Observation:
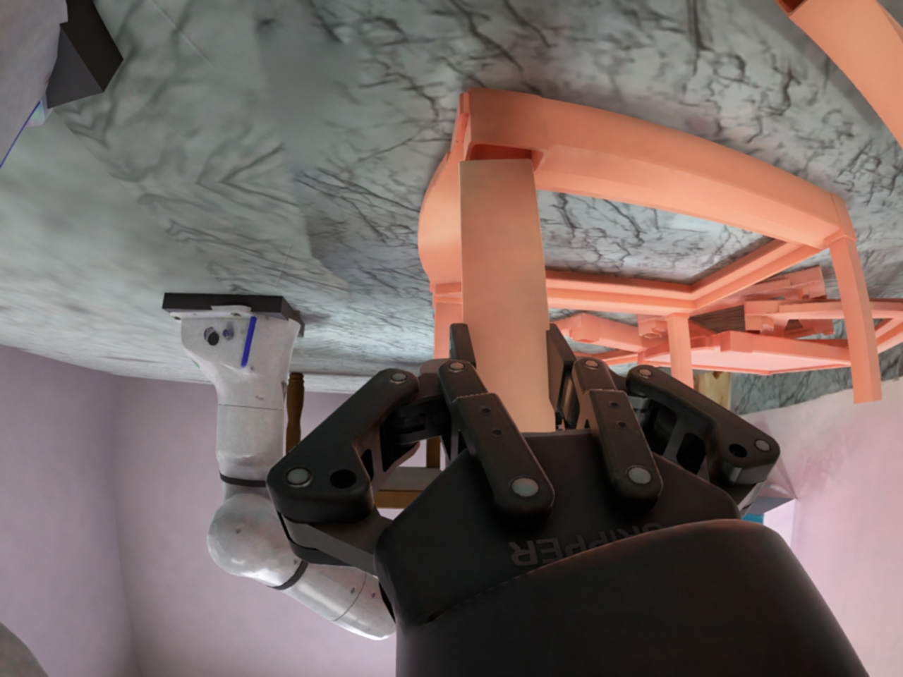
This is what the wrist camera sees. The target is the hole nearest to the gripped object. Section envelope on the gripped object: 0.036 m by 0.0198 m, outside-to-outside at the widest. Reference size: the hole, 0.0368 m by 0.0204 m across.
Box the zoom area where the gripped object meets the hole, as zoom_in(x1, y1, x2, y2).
zoom_in(390, 80, 770, 460)
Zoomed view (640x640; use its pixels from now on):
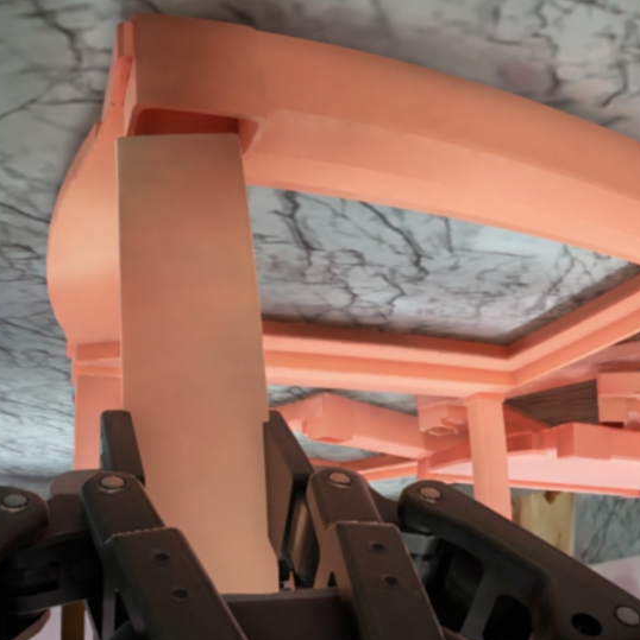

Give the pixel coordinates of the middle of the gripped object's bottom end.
[177, 154]

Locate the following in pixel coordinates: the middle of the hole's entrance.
[194, 133]

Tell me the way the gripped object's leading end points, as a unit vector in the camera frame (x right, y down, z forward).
[-0.01, -0.97, 0.23]

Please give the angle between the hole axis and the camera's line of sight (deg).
53°

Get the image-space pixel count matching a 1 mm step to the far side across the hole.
1.9

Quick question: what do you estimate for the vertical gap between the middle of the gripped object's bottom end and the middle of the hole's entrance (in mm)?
7 mm

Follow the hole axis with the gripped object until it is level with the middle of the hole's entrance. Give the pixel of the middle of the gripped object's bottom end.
[176, 136]

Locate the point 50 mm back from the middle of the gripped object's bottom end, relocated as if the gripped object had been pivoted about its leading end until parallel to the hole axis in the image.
[182, 305]

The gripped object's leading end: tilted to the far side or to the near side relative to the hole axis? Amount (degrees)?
far side, 1°

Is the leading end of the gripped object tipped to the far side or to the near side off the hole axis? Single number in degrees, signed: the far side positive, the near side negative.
1

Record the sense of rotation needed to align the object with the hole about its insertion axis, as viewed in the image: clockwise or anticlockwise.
clockwise

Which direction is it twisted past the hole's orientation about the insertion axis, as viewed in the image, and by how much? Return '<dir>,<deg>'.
counterclockwise,11

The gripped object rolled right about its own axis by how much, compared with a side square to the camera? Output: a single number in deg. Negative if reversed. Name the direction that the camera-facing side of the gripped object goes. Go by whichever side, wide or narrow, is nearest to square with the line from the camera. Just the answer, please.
3

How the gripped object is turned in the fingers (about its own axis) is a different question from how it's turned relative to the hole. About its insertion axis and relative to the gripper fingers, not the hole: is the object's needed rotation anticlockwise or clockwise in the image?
clockwise

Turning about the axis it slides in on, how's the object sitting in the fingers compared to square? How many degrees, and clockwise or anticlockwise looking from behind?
8 degrees anticlockwise

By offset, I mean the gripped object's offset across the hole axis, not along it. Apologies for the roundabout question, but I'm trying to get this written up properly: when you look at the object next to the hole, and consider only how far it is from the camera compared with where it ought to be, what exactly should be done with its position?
Move it closer to the camera

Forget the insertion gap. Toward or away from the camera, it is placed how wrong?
Too far away from the camera

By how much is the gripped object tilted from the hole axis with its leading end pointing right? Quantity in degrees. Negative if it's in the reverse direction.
-2

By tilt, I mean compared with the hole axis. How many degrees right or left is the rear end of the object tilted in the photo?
2° right.

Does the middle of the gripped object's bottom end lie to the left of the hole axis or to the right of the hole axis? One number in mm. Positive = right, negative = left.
-6

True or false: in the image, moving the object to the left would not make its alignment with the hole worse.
False
